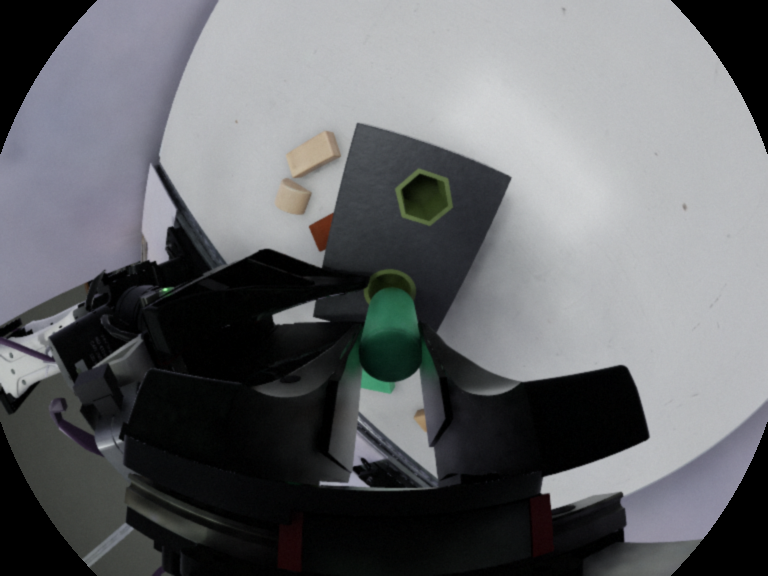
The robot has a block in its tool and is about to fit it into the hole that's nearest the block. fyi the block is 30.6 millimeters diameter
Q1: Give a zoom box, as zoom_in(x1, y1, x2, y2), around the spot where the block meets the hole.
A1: zoom_in(280, 210, 500, 430)
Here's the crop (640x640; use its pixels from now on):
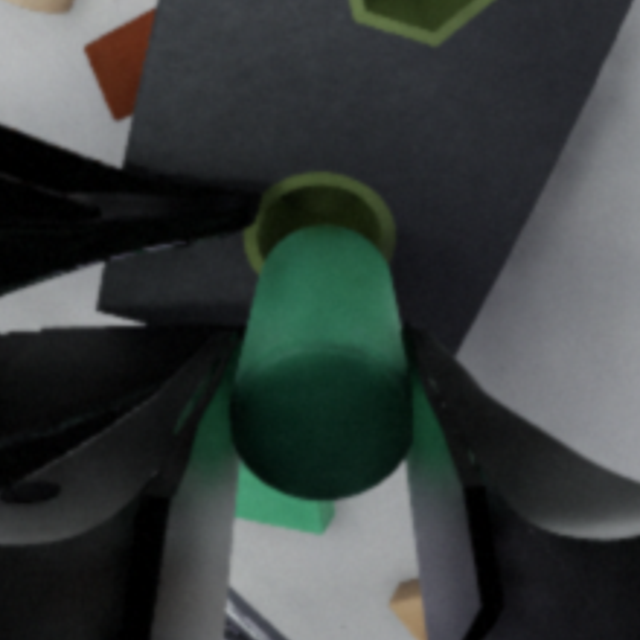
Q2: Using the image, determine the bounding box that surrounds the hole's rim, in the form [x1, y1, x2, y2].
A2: [256, 184, 382, 290]
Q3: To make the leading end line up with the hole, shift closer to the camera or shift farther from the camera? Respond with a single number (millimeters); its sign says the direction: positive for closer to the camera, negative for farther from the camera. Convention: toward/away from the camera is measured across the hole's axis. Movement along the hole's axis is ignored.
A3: +0.3
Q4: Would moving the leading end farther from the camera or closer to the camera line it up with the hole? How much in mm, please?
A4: closer, 0.3 mm
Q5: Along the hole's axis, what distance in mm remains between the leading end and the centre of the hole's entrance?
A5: 18.8 mm
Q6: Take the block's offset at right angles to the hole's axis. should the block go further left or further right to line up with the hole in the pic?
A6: further left
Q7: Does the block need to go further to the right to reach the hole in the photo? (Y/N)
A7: N
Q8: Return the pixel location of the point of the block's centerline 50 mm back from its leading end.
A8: [323, 392]
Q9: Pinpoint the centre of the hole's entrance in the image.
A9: [319, 240]
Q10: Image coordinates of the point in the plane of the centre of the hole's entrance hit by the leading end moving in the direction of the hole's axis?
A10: [325, 241]
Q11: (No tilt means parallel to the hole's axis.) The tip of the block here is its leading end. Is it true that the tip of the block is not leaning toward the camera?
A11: Yes
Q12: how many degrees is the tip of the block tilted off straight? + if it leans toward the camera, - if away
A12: -16°
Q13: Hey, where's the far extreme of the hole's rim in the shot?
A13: [318, 290]
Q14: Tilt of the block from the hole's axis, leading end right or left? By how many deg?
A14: 0°
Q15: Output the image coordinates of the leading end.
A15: [324, 287]
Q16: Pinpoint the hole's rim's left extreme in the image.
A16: [255, 238]
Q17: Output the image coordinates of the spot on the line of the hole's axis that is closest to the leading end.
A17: [318, 286]
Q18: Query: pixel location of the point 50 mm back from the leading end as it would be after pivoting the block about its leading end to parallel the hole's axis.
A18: [320, 455]
